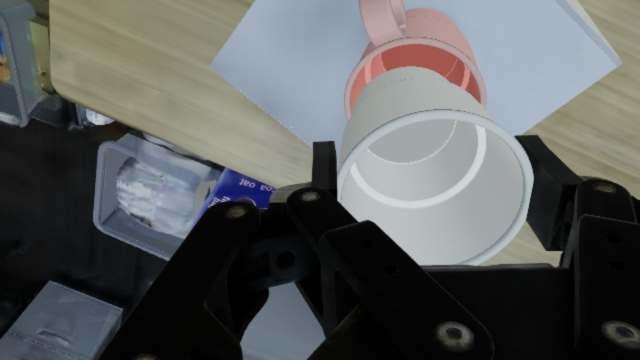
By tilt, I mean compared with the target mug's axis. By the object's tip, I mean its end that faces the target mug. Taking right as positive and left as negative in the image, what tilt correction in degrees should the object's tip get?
10°
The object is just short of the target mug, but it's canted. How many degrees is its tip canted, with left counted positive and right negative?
+10°
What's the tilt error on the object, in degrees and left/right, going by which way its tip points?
10° left
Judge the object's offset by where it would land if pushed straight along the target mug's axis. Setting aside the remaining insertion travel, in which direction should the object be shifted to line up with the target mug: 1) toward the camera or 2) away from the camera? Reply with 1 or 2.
1
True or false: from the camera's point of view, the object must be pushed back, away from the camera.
False
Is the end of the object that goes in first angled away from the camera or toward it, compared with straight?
away
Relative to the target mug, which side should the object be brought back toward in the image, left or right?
Right
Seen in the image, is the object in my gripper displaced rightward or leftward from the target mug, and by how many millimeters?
Leftward, 2.5 mm
